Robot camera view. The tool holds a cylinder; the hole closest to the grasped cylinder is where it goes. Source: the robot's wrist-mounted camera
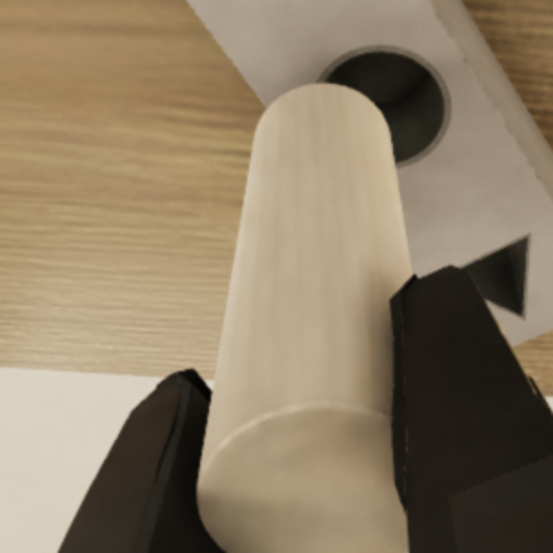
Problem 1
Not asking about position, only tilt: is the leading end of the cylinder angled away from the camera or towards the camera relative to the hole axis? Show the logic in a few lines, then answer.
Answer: If it were straight, the cylinder would be seen about 31° from end-on
It's seen about 29° from end-on
Its tail end leans 31 - 29 = 2° towards the camera, so its leading end points away from the camera
Final answer: away
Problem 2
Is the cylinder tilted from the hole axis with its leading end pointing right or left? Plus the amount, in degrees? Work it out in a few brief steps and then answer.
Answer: Leading end at [322, 143]
50 mm back along its center line: [323, 290]
If it were straight, that would be at [301, 297]
The difference has a component of 21.8 px right
At about 6.1 px/mm, that's 21.8 / 6.1 = 3.6 mm
Its tail end leans asin(3.6 / 50) = 4° that way, so its leading end points left
Final answer: 4 deg left
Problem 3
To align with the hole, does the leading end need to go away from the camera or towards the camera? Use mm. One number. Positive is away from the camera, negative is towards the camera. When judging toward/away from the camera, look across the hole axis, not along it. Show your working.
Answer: Leading end at [322, 143], hole at [381, 109]
Gap along the axis ≈ 19.6 mm
Pushed straight in, it lands at [328, 102]
Its miss has a component of 3.6 px towards the camera
Scale that way ≈ 3.68 px/mm
Offset = 3.6 / 3.68 = 1.0 mm
Final answer: 1.0
